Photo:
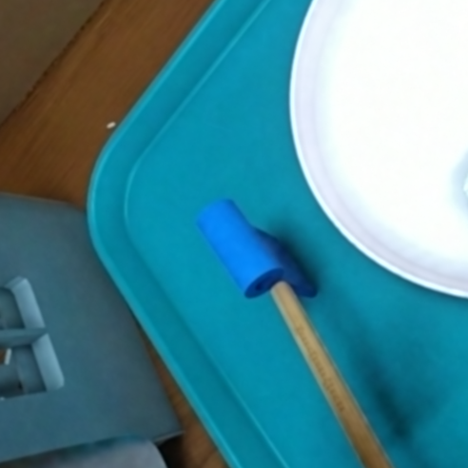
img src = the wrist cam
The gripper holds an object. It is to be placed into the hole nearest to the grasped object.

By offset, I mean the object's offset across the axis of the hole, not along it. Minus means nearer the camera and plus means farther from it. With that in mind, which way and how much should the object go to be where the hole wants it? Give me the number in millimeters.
-3.5 mm
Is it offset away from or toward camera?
Away
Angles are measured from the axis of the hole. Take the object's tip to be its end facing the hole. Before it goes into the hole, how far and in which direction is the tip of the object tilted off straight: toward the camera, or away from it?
17° away from the camera
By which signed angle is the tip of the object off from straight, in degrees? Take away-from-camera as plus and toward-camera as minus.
+17°
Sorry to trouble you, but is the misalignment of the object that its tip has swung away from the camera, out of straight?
Yes
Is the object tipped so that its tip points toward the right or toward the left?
Its tip points toward the right.
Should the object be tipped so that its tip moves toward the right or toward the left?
Its tip should move toward the left.
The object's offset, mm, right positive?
3.6 mm
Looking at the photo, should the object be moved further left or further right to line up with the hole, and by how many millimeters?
Further left, 3.6 mm
